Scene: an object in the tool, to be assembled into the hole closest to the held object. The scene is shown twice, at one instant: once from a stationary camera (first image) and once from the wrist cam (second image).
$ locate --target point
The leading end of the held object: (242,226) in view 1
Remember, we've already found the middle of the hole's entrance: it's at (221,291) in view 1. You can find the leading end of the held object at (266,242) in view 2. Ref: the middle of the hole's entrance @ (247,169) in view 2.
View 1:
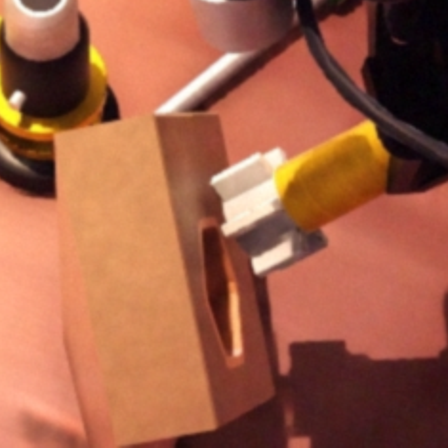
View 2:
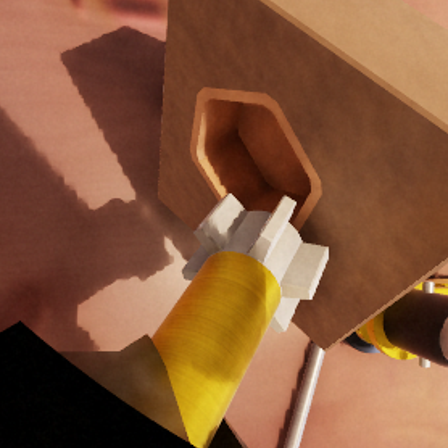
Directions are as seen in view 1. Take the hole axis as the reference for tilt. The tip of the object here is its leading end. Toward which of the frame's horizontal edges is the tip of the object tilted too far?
Toward the bottom edge
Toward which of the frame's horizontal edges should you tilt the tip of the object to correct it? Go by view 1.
Toward the top edge
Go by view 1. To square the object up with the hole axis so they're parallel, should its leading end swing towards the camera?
yes
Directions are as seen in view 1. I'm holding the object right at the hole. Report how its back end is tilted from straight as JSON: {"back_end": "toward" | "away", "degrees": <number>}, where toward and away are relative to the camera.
{"back_end": "toward", "degrees": 12.5}
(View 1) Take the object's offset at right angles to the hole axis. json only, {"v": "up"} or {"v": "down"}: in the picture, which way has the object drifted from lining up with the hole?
{"v": "up"}
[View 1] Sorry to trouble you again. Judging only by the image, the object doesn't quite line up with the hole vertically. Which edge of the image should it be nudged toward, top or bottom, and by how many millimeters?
Bottom, 17 mm
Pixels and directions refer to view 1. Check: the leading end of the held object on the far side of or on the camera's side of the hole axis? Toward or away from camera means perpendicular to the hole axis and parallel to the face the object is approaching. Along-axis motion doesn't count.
far side
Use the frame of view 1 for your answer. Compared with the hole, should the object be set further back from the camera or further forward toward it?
Further forward
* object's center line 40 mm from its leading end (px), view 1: (362,163)
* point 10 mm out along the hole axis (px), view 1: (256,285)
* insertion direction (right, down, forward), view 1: [-0.95, 0.20, 0.24]
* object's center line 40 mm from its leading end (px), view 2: (198,356)
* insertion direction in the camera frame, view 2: [0.68, -0.58, 0.45]
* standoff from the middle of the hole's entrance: 8 mm
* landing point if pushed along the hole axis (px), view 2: (283,227)
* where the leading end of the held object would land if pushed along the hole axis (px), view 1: (216,231)
